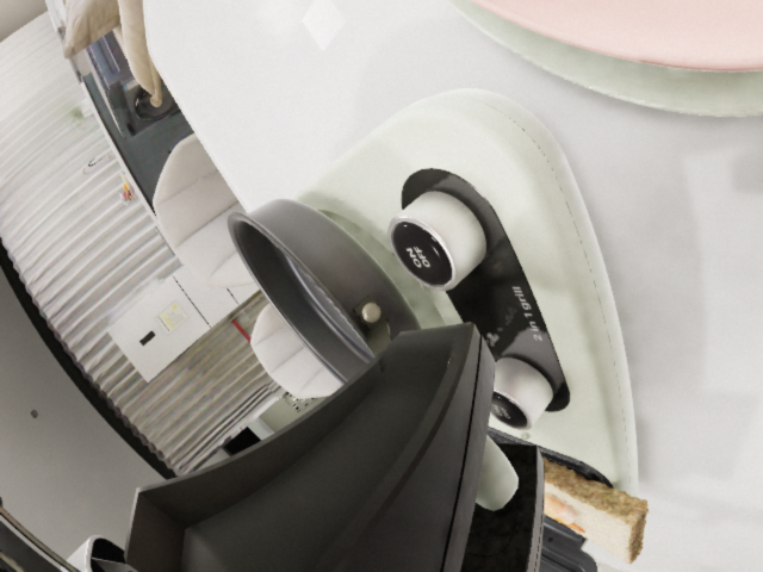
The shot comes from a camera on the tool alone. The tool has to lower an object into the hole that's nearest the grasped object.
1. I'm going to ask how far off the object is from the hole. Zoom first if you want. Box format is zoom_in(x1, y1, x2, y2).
zoom_in(170, 0, 590, 420)
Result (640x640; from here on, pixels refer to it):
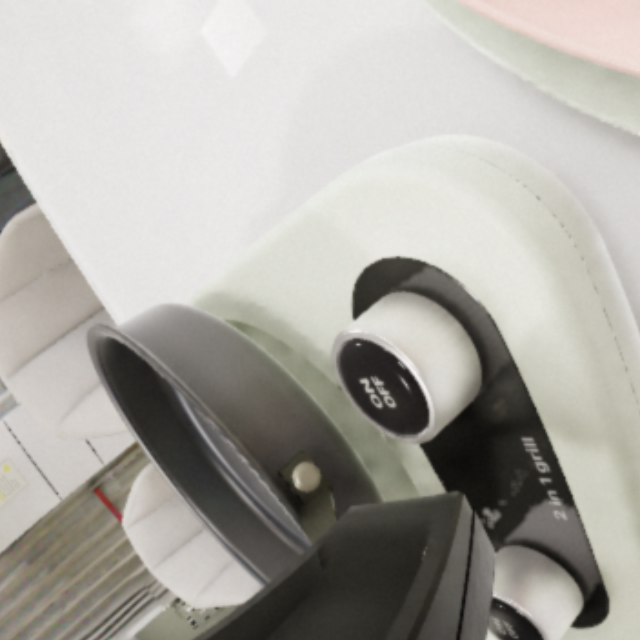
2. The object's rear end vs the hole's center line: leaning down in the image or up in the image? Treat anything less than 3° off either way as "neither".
neither
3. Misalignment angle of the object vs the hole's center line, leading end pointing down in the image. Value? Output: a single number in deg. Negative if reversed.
-1
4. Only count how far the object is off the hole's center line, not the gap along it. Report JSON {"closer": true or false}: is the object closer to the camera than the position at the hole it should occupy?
{"closer": true}
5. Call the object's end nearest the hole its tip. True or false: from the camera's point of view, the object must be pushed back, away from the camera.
True
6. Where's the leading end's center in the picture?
(270, 450)
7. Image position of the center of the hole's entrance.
(302, 465)
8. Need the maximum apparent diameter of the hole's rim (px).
337 px
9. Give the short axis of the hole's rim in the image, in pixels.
121 px
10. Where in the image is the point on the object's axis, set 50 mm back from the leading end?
(178, 529)
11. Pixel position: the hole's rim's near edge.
(366, 418)
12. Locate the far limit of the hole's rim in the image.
(267, 490)
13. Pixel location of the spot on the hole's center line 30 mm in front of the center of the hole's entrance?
(255, 507)
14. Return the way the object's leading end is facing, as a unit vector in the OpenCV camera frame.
[0.69, -0.61, 0.38]
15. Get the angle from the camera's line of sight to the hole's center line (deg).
70°
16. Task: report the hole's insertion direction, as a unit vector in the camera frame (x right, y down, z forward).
[0.69, -0.60, 0.39]
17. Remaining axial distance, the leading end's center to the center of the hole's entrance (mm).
14.6 mm
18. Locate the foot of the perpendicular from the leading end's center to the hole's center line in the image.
(280, 485)
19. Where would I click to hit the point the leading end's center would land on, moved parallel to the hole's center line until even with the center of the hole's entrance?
(295, 428)
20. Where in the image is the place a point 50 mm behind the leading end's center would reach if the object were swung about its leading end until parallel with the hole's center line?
(178, 528)
